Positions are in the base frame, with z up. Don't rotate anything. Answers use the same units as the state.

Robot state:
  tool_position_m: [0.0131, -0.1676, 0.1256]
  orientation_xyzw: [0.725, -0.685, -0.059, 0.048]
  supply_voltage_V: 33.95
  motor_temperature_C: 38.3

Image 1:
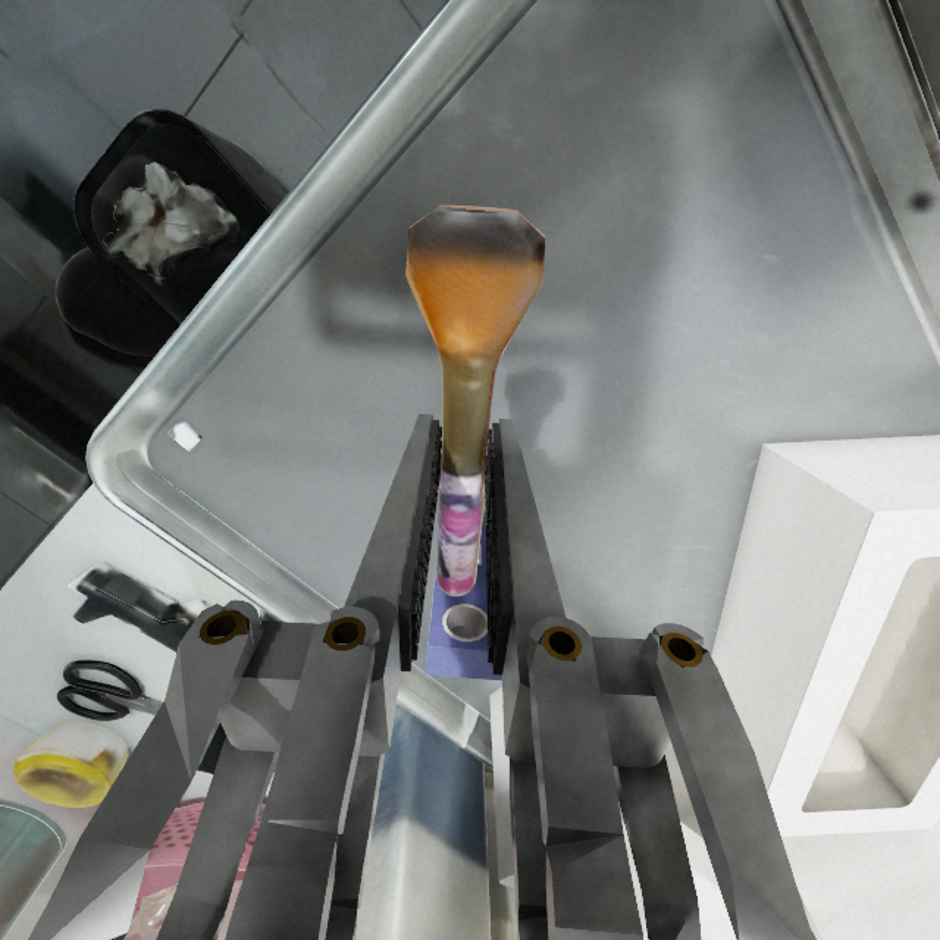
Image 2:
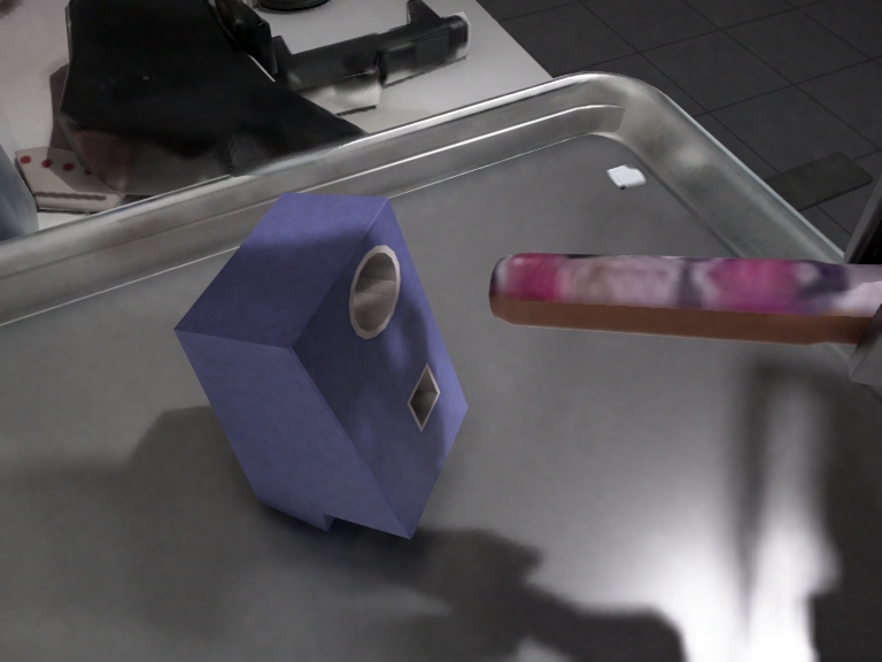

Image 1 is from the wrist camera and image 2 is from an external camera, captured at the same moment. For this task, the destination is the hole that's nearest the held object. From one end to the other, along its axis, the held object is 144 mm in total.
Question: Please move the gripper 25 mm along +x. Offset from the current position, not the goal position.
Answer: [0.0250, 0.0000, 0.0000]
